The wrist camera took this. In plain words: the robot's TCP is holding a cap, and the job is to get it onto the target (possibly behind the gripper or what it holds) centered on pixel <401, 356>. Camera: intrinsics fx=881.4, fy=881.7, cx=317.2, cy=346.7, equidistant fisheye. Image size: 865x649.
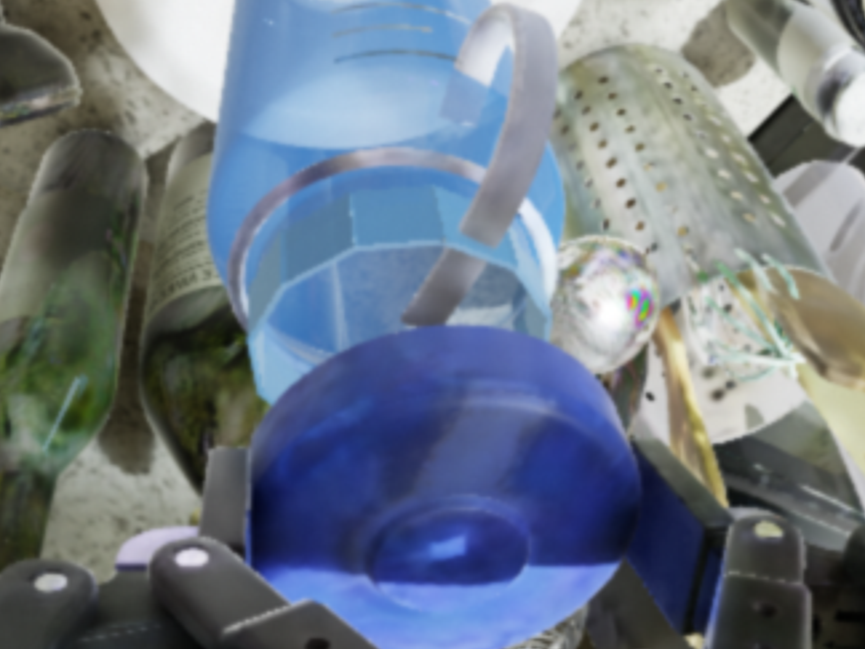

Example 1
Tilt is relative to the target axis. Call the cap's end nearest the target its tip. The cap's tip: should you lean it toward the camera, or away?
toward

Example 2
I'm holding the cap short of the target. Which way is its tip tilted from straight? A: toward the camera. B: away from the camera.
B

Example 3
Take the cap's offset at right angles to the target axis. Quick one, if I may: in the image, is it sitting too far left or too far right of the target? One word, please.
right

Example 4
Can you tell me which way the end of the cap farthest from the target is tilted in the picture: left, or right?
Right

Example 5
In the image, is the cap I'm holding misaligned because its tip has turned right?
No

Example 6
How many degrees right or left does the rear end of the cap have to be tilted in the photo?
2.6° left.
